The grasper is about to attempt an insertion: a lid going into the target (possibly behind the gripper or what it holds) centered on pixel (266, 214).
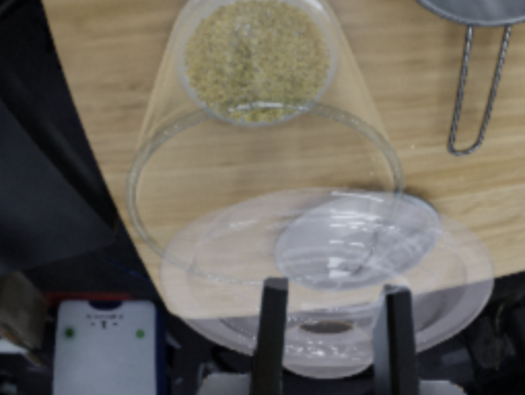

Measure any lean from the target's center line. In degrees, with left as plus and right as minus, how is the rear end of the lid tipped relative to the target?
+9°
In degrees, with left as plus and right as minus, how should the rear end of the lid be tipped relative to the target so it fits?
-9°
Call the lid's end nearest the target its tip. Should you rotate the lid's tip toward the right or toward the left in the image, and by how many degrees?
Toward the left, 9°
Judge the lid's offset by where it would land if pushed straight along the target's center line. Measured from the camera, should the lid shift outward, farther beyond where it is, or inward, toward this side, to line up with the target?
Inward
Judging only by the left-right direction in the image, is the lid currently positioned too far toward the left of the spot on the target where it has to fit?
No
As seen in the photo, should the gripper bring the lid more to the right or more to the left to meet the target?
It should bring it more to the left.
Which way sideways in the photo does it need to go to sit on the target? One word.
left
